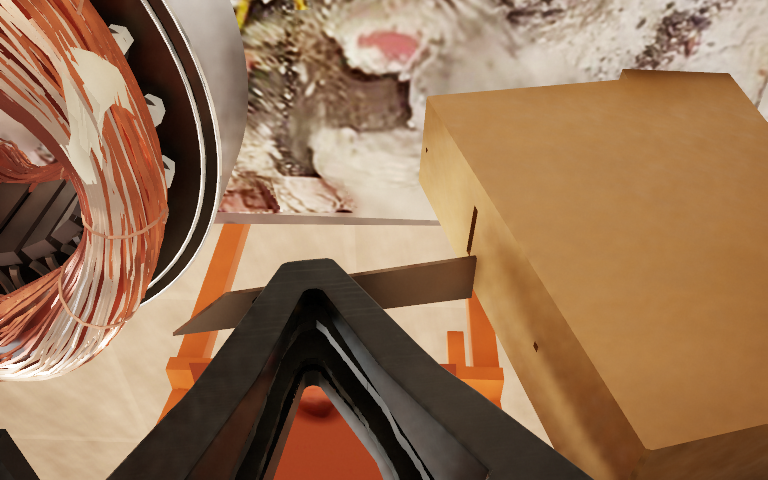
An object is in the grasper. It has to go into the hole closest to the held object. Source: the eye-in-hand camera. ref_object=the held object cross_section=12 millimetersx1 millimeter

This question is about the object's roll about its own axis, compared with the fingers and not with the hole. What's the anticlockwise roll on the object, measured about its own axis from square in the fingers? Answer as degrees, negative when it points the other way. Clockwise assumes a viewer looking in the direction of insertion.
1

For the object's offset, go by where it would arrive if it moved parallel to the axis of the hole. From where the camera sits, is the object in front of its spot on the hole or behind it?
behind

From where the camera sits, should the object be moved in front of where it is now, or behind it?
in front

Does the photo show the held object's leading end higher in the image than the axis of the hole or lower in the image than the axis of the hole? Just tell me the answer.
Lower

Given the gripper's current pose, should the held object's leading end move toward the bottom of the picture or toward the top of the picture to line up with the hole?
Up

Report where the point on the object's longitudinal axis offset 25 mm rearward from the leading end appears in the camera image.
(363, 293)

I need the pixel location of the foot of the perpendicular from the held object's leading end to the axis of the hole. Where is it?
(471, 231)

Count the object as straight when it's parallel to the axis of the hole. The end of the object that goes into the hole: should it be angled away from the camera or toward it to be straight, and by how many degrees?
Away from the camera, 2°

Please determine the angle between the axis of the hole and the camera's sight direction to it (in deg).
69

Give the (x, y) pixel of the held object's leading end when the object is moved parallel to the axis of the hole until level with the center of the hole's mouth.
(474, 276)

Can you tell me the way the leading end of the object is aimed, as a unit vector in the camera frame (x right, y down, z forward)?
[0.97, -0.13, 0.19]

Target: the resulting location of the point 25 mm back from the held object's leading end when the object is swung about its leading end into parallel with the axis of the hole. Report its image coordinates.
(363, 293)

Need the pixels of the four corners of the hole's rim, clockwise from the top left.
(474, 204), (477, 211), (469, 257), (466, 250)

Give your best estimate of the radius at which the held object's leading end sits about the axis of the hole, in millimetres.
10.3
